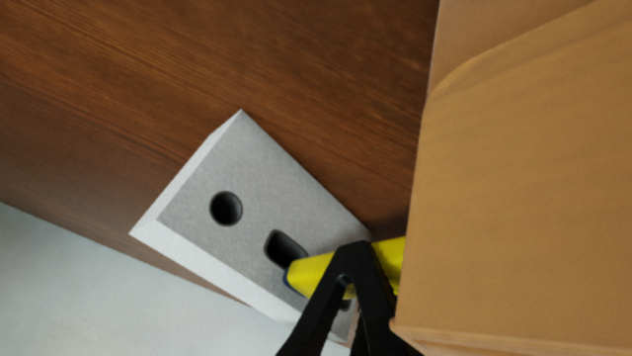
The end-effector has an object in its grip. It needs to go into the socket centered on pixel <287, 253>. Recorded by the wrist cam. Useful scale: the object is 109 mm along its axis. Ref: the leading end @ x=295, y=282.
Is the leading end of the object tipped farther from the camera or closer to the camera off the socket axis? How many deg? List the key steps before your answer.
If it were straight, the object would be seen about 39° from end-on
It's seen about 45° from end-on
Its back end leans 45 - 39 = 6° farther from the camera, so its leading end points closer to the camera
Answer: closer, 6°
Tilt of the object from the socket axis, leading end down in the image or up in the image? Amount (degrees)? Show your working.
Leading end at x=295, y=282
50 mm back along its center line: x=384, y=269
If it were straight, that would be at x=379, y=280
The difference has a component of 10.0 px up in the image
At about 2.75 px/mm, that's 10.0 / 2.75 = 3.6 mm
Its back end leans asin(3.6 / 50) = 4° that way, so its leading end points down in the image
Answer: down, 4°
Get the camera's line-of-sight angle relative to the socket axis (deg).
38°
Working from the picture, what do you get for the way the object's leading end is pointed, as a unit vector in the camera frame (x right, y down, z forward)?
[-0.74, 0.32, 0.59]
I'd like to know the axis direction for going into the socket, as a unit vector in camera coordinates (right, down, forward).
[-0.69, 0.26, 0.68]
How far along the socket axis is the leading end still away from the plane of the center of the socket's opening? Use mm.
4.6 mm
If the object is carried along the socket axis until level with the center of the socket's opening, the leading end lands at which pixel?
x=289, y=282
